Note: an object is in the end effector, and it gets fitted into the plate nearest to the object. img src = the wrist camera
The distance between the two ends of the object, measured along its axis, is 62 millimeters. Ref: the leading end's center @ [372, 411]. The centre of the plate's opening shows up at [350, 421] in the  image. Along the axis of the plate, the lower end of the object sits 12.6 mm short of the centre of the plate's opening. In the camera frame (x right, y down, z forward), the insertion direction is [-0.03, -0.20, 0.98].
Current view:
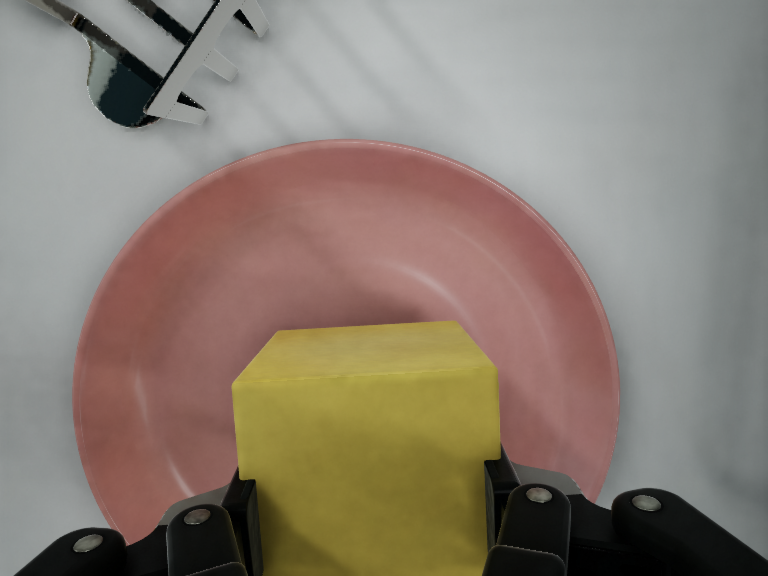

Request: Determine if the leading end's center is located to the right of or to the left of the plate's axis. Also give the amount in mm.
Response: Right, 7.5 mm
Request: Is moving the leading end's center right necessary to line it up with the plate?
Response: No
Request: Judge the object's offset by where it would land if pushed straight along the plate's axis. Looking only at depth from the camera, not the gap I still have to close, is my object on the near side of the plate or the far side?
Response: It's on the near side.
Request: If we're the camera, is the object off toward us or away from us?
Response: toward us
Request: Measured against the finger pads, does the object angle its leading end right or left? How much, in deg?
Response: 0°
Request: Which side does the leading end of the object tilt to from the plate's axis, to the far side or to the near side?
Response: Far side
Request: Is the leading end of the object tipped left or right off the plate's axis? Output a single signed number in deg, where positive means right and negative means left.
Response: 1
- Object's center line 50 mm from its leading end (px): [372, 477]
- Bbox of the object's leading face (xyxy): [276, 319, 464, 500]
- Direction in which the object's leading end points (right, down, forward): [-0.02, -0.11, 0.99]
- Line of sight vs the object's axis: 19°
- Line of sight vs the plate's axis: 25°
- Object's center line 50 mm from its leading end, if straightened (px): [374, 493]
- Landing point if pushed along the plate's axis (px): [371, 396]
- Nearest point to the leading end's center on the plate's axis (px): [349, 436]
